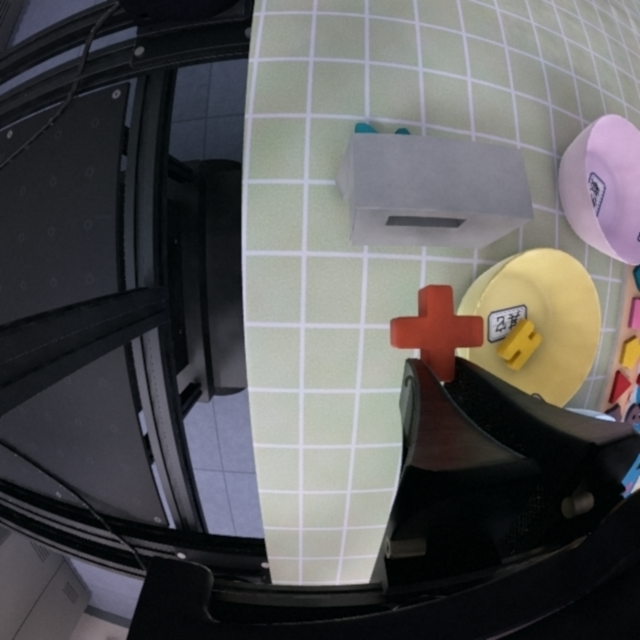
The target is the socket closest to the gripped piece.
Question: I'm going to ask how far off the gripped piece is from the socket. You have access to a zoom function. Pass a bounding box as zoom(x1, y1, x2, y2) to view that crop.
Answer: zoom(330, 160, 610, 440)
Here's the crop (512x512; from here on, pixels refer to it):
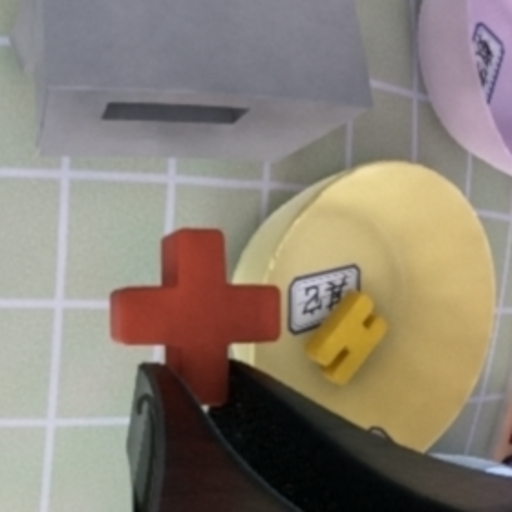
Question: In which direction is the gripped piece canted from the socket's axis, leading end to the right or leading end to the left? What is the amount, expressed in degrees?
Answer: left, 1°
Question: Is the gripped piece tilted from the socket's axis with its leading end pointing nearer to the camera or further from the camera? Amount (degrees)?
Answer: further, 1°
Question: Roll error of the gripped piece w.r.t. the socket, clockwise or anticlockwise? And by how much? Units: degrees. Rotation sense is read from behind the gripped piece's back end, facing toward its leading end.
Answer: clockwise, 2°
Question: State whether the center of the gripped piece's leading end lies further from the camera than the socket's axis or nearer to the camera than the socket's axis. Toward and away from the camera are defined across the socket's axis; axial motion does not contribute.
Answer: nearer
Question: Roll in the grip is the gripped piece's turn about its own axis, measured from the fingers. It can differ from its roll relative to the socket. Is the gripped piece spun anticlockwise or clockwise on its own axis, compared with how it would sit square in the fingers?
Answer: anticlockwise
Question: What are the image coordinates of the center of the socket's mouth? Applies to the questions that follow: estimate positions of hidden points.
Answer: [175, 113]
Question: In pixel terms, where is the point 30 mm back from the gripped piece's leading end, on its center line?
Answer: [195, 386]
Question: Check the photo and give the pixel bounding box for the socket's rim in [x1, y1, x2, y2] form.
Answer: [100, 101, 252, 124]
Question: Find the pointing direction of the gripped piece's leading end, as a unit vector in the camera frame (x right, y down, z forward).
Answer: [-0.02, -1.00, 0.04]
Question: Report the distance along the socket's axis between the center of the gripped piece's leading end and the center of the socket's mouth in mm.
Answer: 27.1 mm
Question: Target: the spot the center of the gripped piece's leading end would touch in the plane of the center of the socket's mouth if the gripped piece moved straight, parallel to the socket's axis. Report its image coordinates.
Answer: [182, 98]
